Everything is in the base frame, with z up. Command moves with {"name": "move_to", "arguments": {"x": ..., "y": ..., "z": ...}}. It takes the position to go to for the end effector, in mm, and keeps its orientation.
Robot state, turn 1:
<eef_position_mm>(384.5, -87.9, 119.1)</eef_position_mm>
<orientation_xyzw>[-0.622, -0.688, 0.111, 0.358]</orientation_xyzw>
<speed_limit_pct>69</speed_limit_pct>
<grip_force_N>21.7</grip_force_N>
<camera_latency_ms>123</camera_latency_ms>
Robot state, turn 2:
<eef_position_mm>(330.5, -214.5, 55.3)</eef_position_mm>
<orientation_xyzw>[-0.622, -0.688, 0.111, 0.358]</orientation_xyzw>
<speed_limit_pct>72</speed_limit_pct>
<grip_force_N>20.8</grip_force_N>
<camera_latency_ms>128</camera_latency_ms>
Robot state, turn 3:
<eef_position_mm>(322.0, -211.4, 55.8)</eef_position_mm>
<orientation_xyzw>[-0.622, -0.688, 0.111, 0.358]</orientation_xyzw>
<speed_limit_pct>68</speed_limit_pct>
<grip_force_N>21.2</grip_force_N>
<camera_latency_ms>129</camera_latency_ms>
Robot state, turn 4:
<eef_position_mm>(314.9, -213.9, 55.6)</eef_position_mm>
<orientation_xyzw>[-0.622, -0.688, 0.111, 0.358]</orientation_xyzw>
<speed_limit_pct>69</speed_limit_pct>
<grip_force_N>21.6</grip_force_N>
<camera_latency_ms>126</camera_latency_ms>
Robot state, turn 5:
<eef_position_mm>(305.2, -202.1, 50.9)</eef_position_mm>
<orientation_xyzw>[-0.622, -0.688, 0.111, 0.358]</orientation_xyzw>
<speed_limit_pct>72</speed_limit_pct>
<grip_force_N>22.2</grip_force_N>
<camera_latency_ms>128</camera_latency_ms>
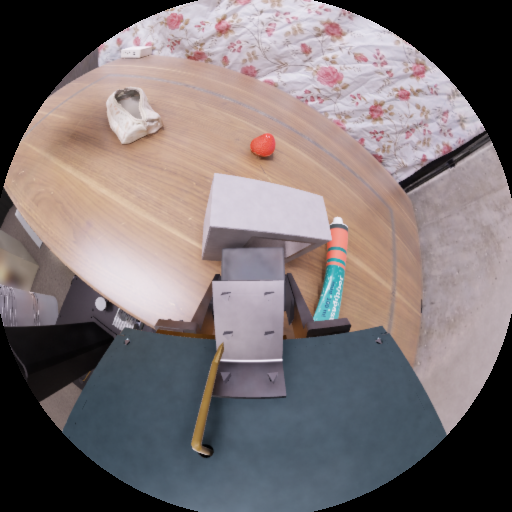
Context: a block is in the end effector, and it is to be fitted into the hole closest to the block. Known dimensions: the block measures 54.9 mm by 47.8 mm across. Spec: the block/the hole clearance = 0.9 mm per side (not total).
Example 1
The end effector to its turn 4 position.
{"name": "move_to", "arguments": {"x": 314.9, "y": -213.9, "z": 55.6}}

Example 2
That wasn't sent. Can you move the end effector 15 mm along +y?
{"name": "move_to", "arguments": {"x": 305.2, "y": -187.1, "z": 50.9}}

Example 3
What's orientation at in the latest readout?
[-0.622, -0.688, 0.111, 0.358]
